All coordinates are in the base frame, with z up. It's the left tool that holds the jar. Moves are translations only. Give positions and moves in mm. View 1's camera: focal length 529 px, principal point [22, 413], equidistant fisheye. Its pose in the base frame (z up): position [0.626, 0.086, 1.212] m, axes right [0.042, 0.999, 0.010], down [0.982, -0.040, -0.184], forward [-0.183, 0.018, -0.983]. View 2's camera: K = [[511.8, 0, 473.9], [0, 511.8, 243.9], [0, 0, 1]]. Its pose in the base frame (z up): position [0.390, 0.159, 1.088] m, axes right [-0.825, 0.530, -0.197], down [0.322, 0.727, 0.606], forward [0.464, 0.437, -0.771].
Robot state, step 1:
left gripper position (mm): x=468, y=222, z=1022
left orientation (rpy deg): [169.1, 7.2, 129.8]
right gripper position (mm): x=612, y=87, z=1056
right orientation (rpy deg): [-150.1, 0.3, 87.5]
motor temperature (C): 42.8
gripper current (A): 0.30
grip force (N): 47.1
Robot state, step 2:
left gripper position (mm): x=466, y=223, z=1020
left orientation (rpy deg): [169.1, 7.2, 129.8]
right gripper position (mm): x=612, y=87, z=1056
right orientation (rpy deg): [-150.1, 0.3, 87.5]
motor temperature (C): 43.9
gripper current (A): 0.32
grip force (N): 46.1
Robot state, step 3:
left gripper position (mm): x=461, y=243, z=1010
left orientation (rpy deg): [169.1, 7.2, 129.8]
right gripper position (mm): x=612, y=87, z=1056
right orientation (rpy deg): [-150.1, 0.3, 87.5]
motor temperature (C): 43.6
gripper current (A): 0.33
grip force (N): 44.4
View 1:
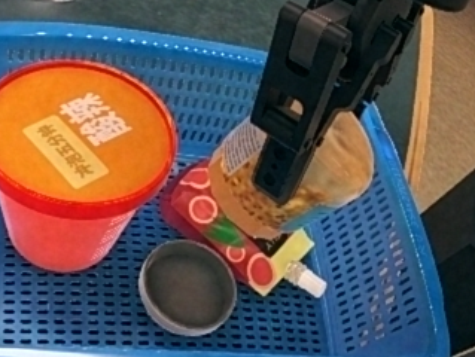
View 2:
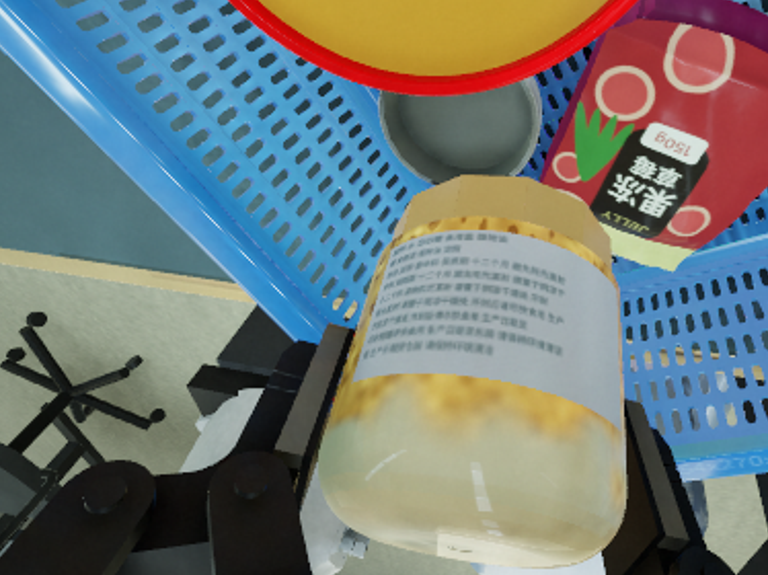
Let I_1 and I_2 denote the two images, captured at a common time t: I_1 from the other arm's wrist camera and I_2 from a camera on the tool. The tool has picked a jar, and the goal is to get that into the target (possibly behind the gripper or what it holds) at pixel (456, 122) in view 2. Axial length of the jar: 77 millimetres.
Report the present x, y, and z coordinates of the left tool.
x=461, y=243, z=1010
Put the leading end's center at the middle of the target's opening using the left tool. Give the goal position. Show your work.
Now at x=461, y=243, z=1010
Move by x=26, y=-18, z=-80
x: 461 + 26 = 487
y: 243 - 18 = 225
z: 1010 - 80 = 930
Answer: x=487, y=225, z=930
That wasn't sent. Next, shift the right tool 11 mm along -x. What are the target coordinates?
x=601, y=87, z=1056
